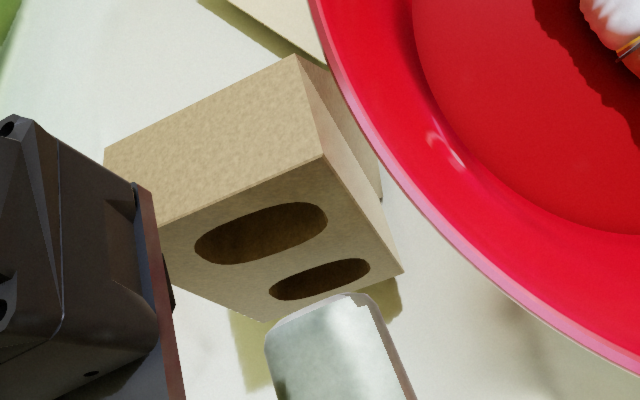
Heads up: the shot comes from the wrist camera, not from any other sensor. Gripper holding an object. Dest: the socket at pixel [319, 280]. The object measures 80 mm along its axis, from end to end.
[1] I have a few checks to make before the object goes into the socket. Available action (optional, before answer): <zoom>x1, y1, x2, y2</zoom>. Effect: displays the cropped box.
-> <zoom>180, 140, 440, 400</zoom>
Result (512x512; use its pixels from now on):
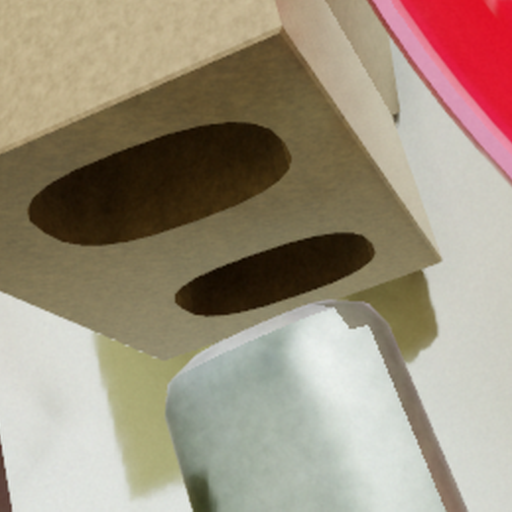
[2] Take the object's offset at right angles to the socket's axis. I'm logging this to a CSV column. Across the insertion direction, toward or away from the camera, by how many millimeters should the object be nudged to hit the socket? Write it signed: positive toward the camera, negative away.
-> -20
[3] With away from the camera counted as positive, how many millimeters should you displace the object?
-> 20 mm
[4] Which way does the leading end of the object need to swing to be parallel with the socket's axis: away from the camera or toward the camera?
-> away
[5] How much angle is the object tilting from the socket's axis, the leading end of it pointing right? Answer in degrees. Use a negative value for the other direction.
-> -8
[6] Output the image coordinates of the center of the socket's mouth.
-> (275, 277)
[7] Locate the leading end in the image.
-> (264, 332)
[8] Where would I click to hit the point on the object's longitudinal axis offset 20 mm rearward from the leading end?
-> (301, 434)
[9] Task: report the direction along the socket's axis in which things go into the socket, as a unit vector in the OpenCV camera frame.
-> [-0.21, -0.82, 0.54]
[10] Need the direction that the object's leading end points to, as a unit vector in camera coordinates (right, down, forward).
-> [-0.35, -0.84, 0.41]
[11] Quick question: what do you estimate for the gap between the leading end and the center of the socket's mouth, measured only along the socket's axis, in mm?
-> 19
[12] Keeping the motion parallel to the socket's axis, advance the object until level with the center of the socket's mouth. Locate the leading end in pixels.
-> (246, 245)
